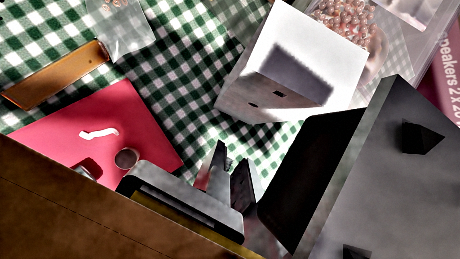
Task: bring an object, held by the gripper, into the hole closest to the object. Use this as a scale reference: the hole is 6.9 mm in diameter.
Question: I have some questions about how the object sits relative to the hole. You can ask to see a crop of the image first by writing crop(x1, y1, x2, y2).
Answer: crop(190, 70, 300, 180)
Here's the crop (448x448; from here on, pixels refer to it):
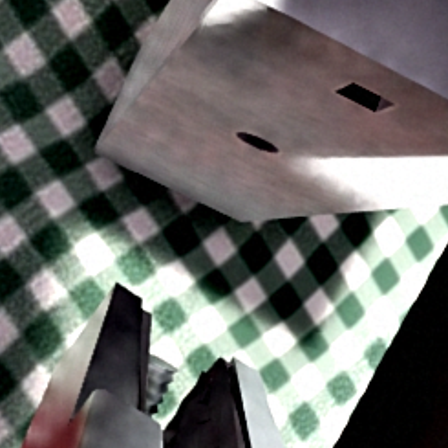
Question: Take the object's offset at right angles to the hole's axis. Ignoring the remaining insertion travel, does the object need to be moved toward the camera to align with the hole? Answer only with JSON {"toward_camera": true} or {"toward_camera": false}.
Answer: {"toward_camera": false}
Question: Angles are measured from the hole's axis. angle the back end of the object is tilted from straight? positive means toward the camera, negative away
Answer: -7°
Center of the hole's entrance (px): [257, 142]
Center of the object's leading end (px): [159, 361]
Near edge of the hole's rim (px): [259, 137]
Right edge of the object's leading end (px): [178, 371]
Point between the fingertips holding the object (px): [156, 372]
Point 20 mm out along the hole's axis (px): [201, 270]
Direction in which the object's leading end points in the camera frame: [0.45, -0.89, -0.06]
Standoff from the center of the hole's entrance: 34.0 mm
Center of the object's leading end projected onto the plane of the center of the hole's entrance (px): [256, 138]
